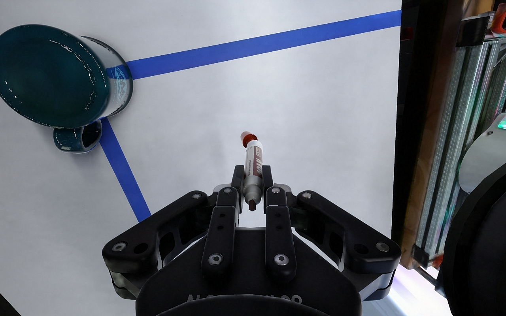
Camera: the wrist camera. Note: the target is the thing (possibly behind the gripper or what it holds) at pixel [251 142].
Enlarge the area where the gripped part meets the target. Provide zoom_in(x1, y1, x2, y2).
zoom_in(210, 110, 310, 210)
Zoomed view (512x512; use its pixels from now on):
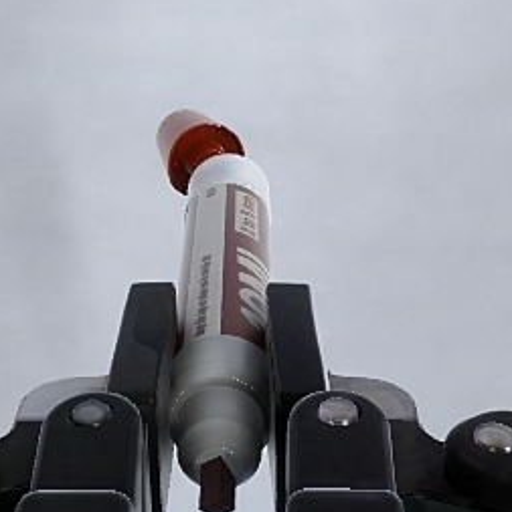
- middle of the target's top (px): [213, 168]
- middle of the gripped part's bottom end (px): [228, 191]
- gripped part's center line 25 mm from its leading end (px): [227, 237]
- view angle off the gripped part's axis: 22°
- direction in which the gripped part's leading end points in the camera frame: [0.02, -0.41, 0.91]
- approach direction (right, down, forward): [-0.25, -0.33, 0.91]
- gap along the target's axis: 0.91 cm
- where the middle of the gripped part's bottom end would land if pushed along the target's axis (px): [218, 180]
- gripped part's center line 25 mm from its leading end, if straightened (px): [260, 227]

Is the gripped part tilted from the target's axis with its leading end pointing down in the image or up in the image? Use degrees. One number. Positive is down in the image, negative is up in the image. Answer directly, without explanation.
-4

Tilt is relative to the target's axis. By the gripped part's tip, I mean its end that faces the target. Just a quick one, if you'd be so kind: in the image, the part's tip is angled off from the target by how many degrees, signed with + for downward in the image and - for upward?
-4°

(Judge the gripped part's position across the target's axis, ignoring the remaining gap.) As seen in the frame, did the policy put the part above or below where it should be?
Below

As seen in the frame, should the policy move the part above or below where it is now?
Above

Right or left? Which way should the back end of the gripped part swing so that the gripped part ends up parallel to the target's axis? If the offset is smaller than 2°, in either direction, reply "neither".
right

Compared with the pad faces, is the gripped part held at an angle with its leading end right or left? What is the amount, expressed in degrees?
0°
